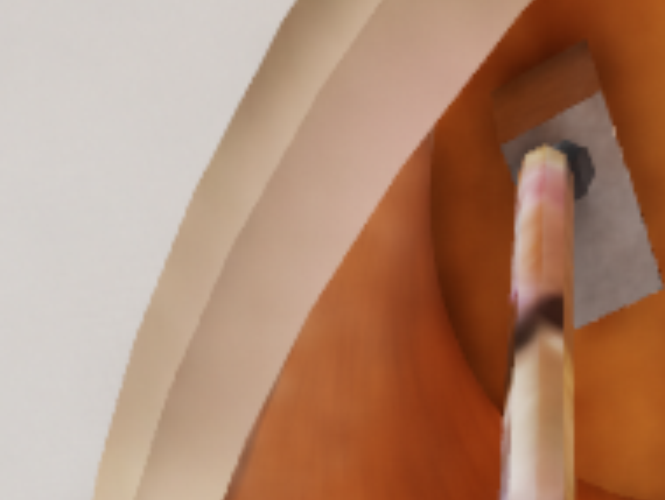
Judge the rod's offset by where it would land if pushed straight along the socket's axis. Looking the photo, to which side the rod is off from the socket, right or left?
Left
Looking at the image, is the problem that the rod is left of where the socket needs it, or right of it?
It's left of it.
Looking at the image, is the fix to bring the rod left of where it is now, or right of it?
The fix is to bring it right.
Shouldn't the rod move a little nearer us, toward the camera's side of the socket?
No
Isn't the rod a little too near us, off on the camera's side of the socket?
Yes
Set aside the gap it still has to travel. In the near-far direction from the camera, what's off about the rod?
It's too near the camera.
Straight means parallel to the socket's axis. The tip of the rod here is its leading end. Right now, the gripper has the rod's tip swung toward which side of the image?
Right
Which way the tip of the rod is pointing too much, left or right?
It points too much to the right.
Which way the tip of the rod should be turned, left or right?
It should be turned to the left.
